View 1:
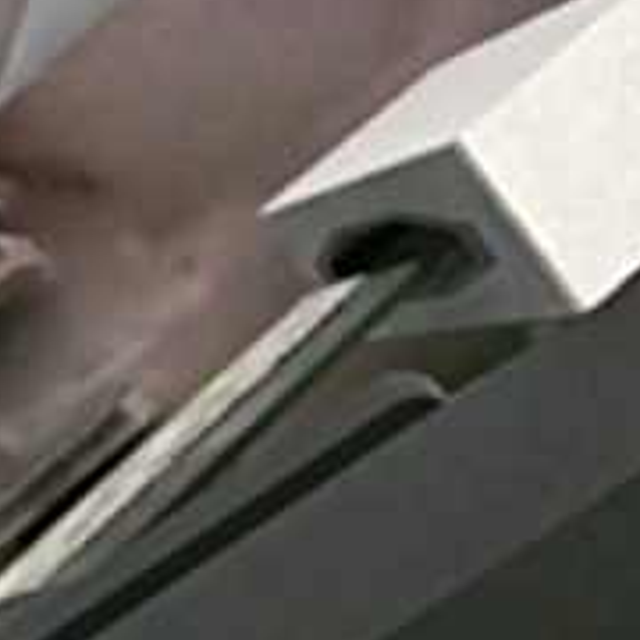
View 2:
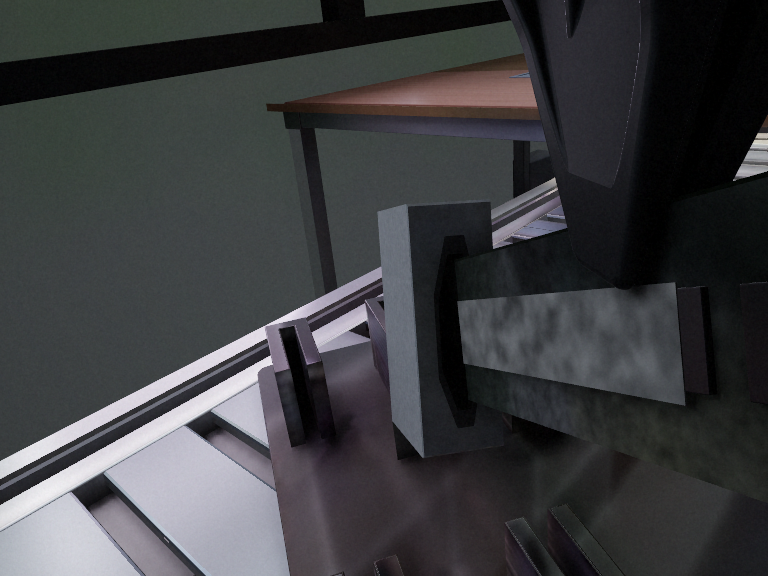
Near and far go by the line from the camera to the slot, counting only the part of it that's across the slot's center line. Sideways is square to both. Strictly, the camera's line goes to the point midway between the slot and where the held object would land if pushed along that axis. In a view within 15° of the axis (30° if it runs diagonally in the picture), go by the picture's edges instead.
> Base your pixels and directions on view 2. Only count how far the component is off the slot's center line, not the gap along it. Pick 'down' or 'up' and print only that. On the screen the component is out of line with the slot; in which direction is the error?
up
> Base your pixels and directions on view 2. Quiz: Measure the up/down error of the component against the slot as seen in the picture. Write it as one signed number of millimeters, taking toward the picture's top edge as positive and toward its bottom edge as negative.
+1.2 mm
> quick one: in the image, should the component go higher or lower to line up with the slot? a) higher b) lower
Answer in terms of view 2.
b
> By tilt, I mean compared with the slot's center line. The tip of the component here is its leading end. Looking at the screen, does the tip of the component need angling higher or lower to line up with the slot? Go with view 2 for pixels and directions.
Higher
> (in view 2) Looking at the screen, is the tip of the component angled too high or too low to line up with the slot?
Too low
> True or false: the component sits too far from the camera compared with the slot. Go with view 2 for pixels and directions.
False
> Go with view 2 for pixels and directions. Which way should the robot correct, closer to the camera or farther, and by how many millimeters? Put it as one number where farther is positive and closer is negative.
+1.0 mm
